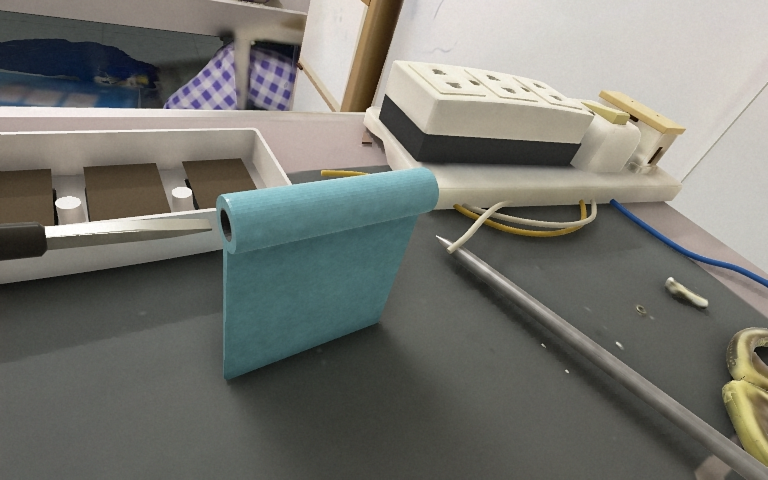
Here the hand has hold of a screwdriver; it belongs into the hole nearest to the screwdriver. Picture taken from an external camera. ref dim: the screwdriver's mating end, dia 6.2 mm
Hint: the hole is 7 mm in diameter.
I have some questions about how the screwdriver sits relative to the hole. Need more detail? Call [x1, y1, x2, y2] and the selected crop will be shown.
[60, 100, 300, 340]
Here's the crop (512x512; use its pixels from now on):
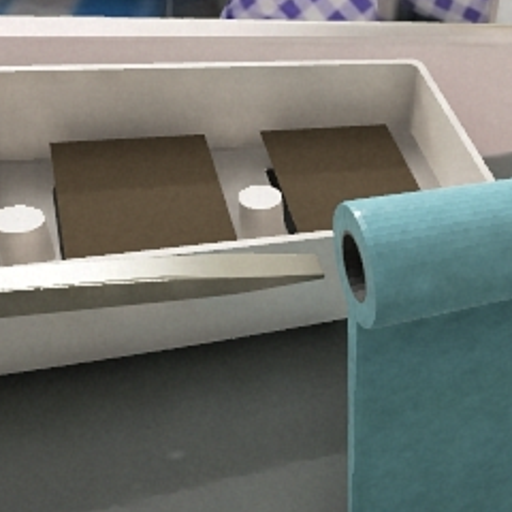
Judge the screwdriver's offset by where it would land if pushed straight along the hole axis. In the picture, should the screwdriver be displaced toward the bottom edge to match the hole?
Yes
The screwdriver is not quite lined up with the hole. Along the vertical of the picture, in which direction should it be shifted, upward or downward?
Downward
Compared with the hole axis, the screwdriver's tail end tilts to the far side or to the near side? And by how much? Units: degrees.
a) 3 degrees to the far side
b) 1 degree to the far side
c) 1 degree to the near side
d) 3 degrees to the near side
d
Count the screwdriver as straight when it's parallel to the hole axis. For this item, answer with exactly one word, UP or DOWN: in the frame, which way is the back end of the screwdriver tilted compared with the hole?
UP
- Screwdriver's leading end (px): (320, 266)
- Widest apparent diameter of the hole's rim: 68 px
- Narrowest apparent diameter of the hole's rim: 18 px
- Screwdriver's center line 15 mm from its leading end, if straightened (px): (153, 295)
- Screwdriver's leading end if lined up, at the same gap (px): (321, 272)
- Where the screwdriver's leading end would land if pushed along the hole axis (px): (352, 260)
